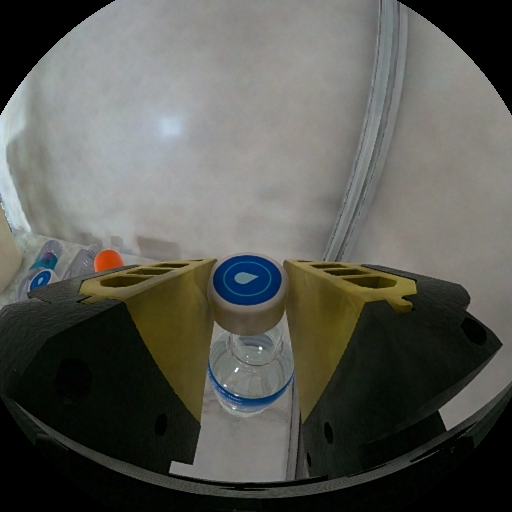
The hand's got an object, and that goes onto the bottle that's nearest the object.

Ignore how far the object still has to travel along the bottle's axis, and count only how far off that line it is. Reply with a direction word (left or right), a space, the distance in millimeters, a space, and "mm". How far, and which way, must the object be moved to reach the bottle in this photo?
right 7.0 mm

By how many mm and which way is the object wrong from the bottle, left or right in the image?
7.0 mm left

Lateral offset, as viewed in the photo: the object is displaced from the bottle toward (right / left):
Left

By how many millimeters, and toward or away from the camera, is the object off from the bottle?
1.9 mm toward the camera.

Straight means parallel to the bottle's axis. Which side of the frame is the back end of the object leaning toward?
Left
